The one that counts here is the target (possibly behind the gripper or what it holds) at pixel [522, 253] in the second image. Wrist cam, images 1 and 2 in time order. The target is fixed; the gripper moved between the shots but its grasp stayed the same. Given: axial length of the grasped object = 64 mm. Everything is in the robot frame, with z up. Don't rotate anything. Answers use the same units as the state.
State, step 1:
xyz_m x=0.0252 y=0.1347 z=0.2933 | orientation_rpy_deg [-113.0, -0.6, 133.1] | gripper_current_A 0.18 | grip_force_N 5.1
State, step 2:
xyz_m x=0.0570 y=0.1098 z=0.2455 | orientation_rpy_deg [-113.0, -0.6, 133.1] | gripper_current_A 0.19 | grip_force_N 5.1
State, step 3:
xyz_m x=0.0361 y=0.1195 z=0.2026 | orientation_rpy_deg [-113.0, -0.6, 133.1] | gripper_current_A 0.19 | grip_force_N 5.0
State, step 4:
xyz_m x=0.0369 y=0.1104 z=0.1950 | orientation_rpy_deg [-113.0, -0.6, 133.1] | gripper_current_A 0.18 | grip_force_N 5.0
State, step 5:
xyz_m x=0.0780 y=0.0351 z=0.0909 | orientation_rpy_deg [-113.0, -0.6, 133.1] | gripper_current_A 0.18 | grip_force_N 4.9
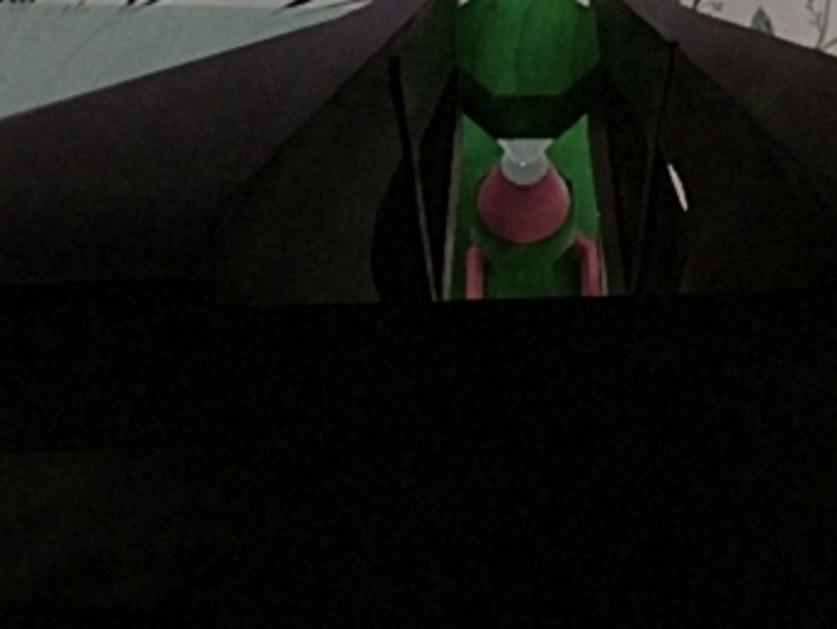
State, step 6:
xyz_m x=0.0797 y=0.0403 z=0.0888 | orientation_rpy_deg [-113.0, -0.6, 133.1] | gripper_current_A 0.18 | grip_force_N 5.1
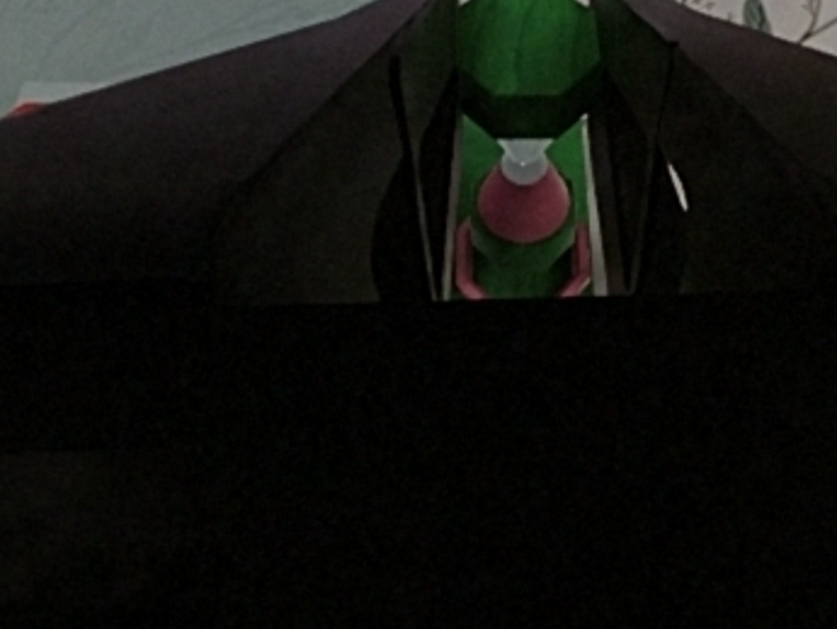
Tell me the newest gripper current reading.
0.18 A
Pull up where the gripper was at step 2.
x=0.0570 y=0.1098 z=0.2455
